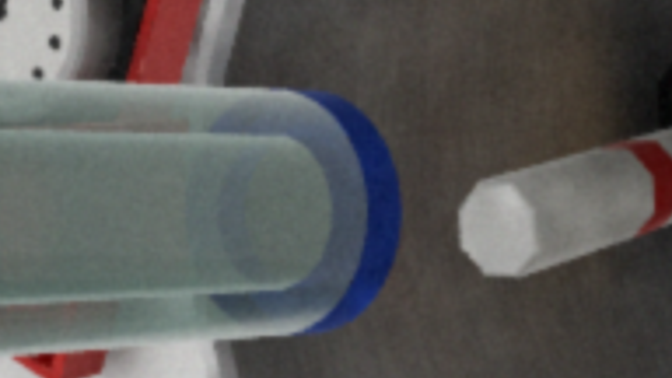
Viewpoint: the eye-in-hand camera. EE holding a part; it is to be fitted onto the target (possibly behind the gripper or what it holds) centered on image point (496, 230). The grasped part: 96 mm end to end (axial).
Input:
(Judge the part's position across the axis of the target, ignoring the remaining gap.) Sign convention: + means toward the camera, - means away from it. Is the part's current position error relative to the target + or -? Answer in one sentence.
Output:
The error is -.

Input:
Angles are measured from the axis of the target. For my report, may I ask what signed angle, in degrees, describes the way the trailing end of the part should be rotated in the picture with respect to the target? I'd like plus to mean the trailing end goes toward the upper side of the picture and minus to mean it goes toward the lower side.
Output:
-9°

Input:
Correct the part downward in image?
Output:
Yes

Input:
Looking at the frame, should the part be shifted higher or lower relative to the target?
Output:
Lower

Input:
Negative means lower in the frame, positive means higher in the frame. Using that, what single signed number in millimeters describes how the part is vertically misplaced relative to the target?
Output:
+8.4 mm

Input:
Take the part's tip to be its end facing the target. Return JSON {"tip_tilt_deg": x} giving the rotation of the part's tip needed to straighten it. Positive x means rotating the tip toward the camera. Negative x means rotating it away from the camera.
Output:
{"tip_tilt_deg": -2}

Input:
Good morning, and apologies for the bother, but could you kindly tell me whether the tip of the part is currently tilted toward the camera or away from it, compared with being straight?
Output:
Toward

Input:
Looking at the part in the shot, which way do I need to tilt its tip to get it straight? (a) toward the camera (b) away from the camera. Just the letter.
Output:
b
